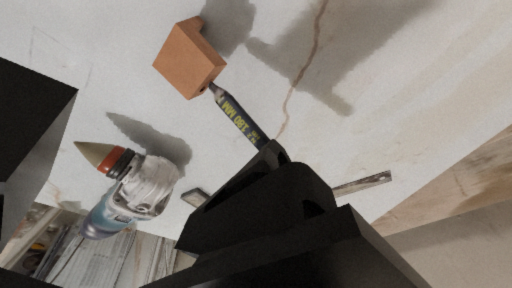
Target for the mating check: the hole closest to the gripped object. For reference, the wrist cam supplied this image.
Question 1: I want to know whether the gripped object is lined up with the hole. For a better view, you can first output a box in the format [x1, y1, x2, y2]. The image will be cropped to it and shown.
[170, 40, 270, 140]
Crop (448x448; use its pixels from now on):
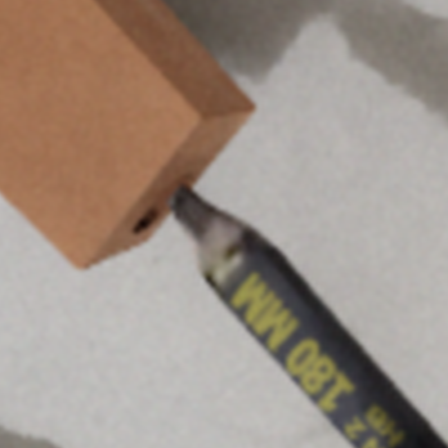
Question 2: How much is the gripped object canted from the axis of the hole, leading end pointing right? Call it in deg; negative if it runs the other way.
2.2
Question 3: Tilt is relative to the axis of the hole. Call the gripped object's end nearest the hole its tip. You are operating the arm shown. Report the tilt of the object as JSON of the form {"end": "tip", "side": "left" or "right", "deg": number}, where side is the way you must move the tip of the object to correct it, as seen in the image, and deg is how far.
{"end": "tip", "side": "left", "deg": 2.2}
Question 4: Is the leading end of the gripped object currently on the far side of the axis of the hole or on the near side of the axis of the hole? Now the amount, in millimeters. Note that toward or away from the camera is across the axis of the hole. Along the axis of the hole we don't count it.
Can't tell exactly from this view: probably between 6.0 mm to the near side and 8.0 mm to the far side. I'd look again from closer, or from another side.
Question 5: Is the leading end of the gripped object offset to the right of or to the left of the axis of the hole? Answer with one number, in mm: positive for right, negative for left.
3.1
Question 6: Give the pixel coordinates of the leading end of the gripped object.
(175, 193)
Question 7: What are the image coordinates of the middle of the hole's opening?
(161, 204)
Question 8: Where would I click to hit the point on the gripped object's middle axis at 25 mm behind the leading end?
(275, 306)
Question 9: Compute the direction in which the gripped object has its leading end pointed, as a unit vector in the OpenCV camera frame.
[-0.66, -0.74, -0.15]
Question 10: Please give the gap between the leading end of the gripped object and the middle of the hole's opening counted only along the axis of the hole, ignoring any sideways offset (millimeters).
0.9
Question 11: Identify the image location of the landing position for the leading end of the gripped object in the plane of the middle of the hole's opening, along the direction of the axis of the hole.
(171, 189)
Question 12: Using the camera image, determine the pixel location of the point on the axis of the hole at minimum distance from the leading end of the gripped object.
(165, 208)
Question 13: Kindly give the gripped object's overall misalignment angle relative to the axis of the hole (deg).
4.6
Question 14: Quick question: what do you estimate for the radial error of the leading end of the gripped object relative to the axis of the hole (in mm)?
4.2
